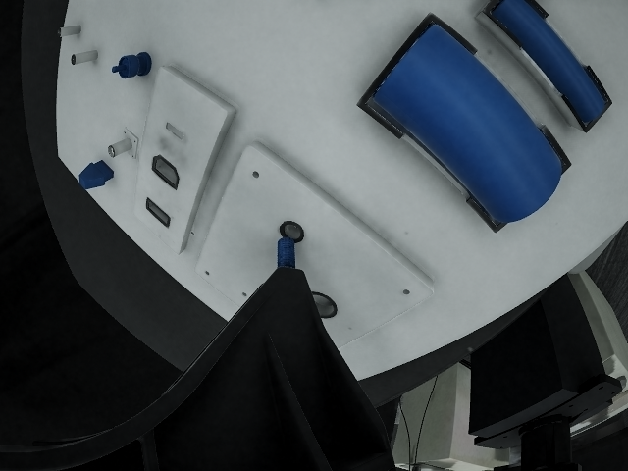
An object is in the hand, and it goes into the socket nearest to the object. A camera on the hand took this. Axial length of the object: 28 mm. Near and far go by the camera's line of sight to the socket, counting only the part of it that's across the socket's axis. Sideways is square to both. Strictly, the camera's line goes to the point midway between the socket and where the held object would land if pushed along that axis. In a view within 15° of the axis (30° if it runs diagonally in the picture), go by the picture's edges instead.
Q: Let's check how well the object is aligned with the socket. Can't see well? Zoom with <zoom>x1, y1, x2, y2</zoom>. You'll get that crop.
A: <zoom>230, 200, 330, 300</zoom>
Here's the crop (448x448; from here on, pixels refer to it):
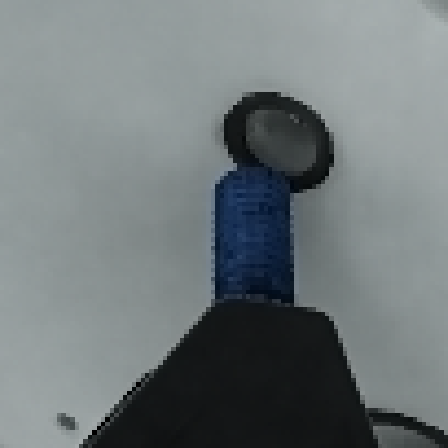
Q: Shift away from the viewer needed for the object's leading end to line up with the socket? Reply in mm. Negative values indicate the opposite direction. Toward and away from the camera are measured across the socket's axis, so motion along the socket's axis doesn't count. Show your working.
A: Leading end at (252, 189), socket at (278, 143)
Gap along the axis ≈ 3.3 mm
Pushed straight in, it lands at (265, 172)
Its miss has a component of 30.4 px away from the viewer
Scale that way ≈ 6.91 px/mm
Offset = 30.4 / 6.91 = 4.4 mm
Answer: -4.4
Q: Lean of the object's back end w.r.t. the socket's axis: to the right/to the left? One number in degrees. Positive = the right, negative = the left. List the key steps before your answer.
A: Leading end at (252, 189)
10 mm back along its center line: (250, 264)
If it were straight, that would be at (211, 243)
The difference has a component of 43.3 px to the right
At about 9.88 px/mm, that's 43.3 / 9.88 = 4.4 mm
Its back end leans asin(4.4 / 10) = 26° that way, so its leading end points to the left
Answer: 26
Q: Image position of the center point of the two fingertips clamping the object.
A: (228, 347)
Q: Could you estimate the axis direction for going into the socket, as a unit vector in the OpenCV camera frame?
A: [0.34, -0.53, 0.78]
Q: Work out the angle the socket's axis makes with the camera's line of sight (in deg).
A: 41
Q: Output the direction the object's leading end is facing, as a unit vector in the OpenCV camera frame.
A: [-0.04, -0.75, 0.66]
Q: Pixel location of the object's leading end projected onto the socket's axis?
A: (265, 160)
